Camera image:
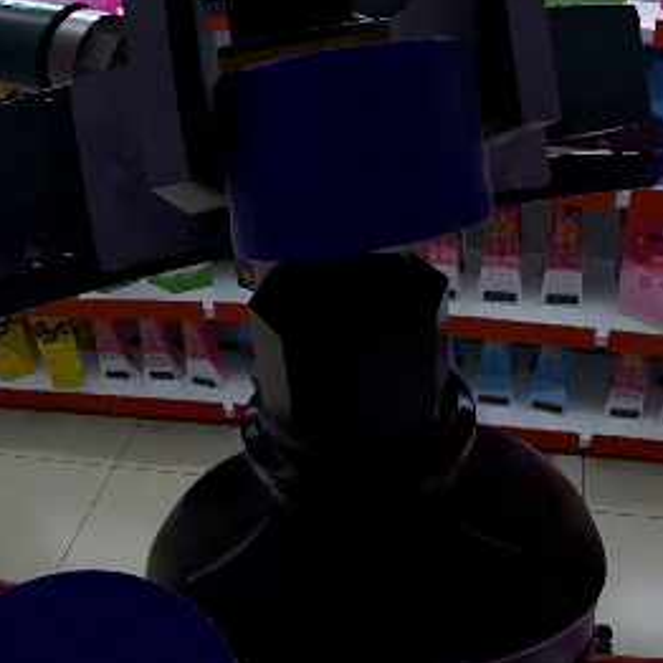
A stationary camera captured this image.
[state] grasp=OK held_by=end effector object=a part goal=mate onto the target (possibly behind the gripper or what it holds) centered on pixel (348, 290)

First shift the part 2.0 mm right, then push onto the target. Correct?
Not yet. That move goes the wrong way. Tilt the part's tail end 6° right and 16° closer to the camera, pivoting on its lower end. Move the part 2.0 mm left. Then slide it straight on.
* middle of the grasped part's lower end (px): [364, 227]
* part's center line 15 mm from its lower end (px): [344, 91]
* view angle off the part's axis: 80°
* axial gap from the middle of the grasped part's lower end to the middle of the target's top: 7.4 mm
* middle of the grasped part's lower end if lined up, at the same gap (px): [345, 231]
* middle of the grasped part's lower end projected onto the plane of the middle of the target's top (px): [366, 285]
